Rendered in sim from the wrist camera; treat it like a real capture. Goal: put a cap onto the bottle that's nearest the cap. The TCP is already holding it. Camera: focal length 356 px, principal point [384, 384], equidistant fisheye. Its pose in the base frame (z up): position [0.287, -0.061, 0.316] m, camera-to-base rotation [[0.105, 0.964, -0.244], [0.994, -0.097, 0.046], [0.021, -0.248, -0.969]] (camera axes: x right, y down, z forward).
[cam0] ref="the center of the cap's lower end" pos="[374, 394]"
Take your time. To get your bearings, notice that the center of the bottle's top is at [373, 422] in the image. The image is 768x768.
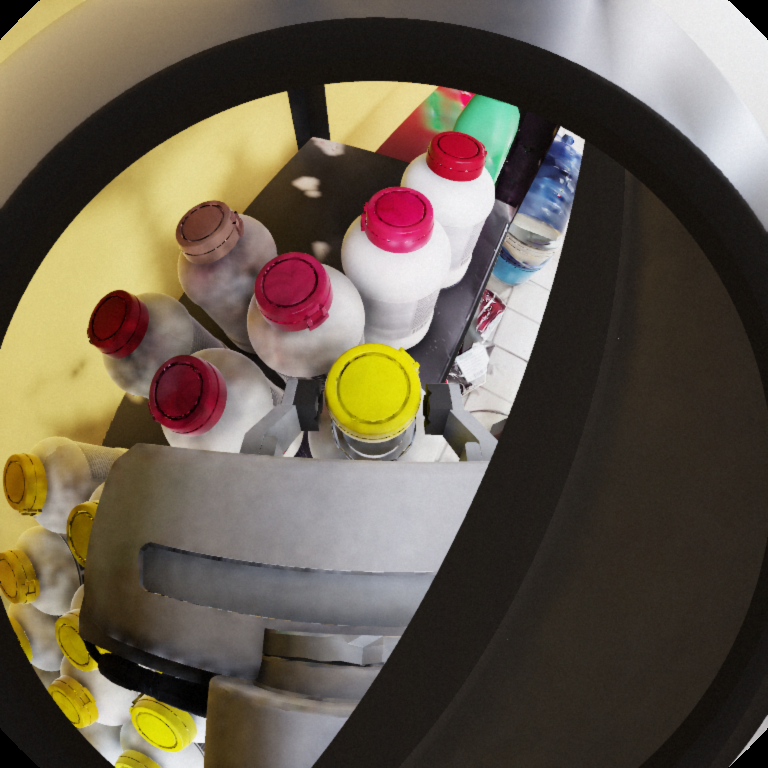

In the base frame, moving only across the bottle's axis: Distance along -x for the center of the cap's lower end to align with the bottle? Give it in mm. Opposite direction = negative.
-12.9
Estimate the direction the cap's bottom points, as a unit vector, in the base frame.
[-0.01, -0.01, -1.00]
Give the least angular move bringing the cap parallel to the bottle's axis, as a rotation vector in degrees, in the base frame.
[0, 0, 0]
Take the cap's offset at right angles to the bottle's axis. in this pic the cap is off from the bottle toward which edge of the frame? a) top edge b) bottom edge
a
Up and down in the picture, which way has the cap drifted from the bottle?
Up
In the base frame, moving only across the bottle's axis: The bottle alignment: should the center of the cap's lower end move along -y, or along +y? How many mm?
-y, 1.7 mm
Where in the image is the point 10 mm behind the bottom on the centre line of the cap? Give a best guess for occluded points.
[374, 389]
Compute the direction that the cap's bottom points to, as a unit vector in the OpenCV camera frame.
[-0.03, 0.24, 0.97]
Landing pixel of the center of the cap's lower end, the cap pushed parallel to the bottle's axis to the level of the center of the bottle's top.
[374, 395]
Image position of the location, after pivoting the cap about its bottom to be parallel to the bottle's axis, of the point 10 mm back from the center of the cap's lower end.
[374, 389]
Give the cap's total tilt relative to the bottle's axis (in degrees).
1 degree
